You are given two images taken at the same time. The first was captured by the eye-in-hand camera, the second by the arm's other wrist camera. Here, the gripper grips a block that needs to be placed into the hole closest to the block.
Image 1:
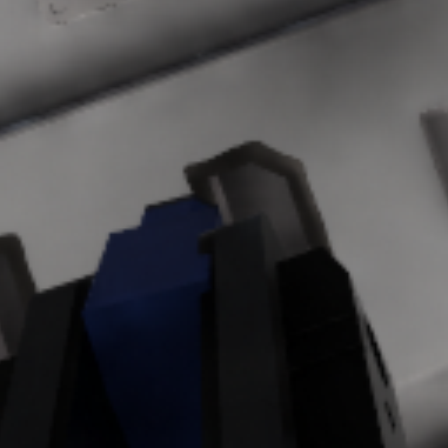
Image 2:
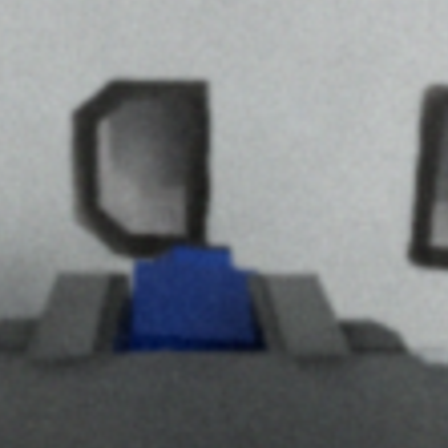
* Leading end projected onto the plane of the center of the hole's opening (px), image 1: (208, 218)
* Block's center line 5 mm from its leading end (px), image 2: (186, 335)
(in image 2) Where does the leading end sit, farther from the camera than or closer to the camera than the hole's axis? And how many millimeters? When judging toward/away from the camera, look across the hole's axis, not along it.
Farther, 3.6 mm
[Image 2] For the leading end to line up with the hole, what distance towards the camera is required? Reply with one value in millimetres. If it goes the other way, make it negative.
+3.6
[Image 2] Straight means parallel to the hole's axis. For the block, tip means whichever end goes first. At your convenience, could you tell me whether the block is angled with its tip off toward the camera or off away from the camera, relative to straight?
Away
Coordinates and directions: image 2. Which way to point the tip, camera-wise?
Toward the camera.
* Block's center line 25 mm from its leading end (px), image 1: (175, 386)
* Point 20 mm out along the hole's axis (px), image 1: (261, 274)
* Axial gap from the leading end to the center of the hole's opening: 21.0 mm
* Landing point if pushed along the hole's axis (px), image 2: (198, 204)
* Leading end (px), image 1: (196, 261)
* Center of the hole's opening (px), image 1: (264, 231)
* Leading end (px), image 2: (185, 314)
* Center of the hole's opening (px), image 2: (141, 169)
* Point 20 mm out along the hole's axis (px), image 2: (124, 272)
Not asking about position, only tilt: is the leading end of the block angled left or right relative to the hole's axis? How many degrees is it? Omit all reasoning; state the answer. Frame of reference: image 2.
Left, 3 deg
